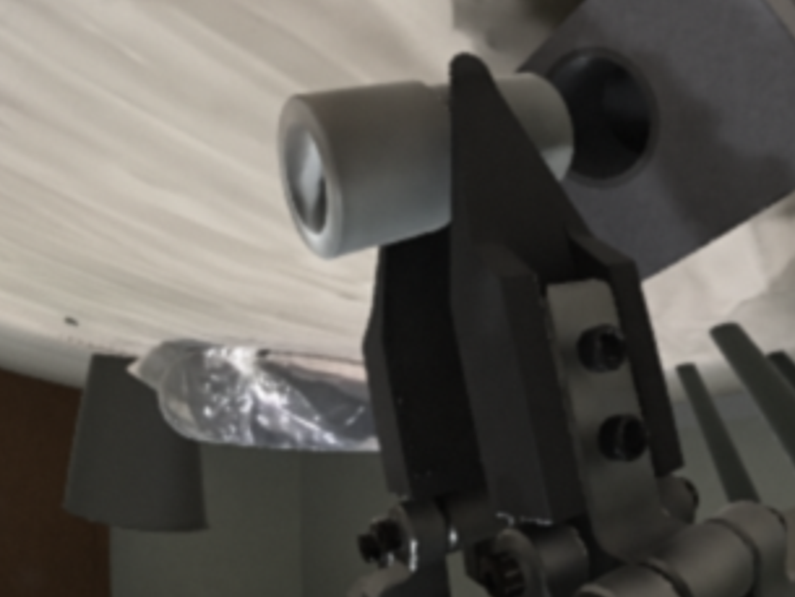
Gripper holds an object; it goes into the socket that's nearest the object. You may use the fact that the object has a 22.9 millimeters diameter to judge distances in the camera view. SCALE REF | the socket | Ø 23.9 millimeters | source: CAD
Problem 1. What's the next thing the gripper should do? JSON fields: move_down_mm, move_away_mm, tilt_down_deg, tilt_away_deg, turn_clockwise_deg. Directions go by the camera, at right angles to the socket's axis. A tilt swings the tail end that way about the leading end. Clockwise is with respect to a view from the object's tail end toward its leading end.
{"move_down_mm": 0.5, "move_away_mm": -3.4, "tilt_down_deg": 2, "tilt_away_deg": -11, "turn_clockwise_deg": 0}
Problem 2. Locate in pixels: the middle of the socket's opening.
(594, 118)
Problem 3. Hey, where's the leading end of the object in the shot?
(531, 131)
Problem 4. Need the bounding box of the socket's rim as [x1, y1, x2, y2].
[543, 56, 650, 179]
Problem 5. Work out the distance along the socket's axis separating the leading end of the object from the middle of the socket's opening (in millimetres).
16 mm
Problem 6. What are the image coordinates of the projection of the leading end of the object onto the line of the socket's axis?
(547, 130)
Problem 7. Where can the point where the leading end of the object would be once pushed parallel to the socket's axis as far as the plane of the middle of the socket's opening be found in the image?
(579, 120)
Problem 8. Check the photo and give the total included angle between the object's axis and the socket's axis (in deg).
11°
